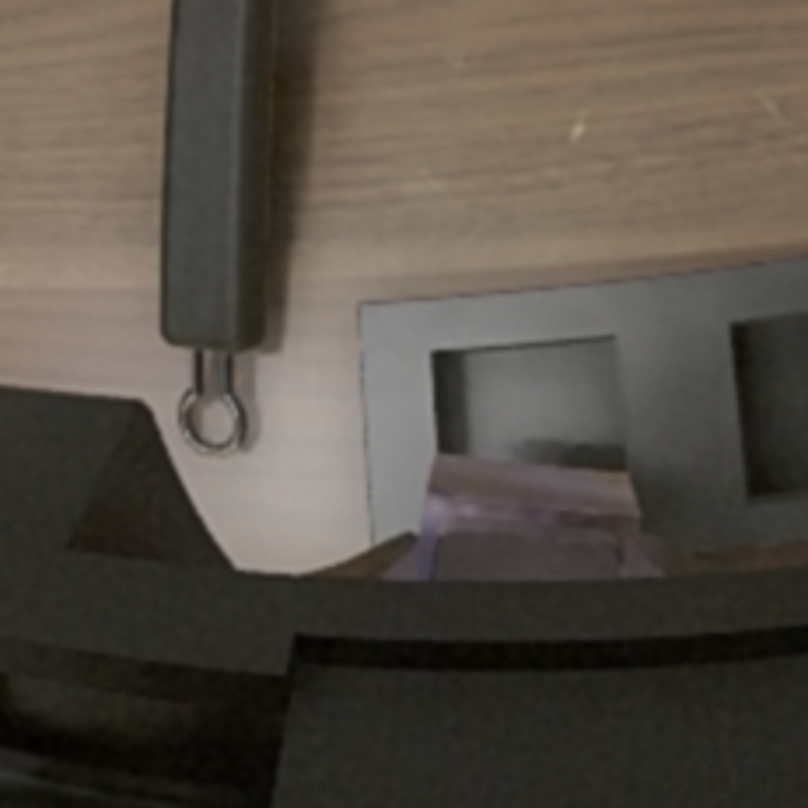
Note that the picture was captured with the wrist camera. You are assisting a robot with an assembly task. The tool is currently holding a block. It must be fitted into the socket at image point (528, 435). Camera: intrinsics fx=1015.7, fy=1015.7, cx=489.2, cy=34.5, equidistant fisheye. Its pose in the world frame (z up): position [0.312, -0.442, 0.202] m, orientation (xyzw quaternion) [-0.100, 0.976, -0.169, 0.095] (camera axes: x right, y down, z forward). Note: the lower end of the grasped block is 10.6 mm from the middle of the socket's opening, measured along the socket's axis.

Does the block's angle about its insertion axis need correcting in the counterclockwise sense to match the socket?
Yes.
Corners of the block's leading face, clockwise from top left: [434, 451], [627, 472], [599, 637], [414, 617]
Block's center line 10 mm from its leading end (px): [519, 574]
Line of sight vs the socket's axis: 6.9°

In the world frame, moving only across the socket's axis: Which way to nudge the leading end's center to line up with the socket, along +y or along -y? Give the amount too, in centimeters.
-y, 1.9 cm

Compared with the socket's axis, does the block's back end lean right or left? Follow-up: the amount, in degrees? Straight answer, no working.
Right, 7.1°

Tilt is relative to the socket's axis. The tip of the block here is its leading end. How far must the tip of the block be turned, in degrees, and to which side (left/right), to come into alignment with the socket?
7.1 degrees, right

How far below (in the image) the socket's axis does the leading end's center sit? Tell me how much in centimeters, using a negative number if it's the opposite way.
+1.9

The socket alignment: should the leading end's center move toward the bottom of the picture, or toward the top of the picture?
Up

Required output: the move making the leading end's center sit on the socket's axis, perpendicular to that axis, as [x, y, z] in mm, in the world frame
[4.0, -18.9, 0.0]
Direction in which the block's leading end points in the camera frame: [0.02, 0.08, 1.00]

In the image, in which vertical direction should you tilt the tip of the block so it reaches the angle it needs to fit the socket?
Down

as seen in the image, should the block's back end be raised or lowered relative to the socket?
it should be raised.
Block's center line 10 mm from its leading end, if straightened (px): [511, 558]
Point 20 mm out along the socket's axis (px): [514, 440]

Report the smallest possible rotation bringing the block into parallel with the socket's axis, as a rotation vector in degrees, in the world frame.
[14, 11, 0]

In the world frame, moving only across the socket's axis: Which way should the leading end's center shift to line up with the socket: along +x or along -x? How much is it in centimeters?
+x, 0.4 cm
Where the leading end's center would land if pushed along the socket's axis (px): [526, 541]
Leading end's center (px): [518, 549]
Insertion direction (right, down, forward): [0.15, 0.35, 0.93]

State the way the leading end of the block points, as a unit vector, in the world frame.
[0.19, -0.24, -0.95]

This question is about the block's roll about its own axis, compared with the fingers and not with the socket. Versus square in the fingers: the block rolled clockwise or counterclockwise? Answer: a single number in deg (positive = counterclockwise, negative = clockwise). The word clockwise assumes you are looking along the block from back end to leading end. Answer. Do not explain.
-7.4
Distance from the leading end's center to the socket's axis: 1.9 cm
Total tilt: 17.8°
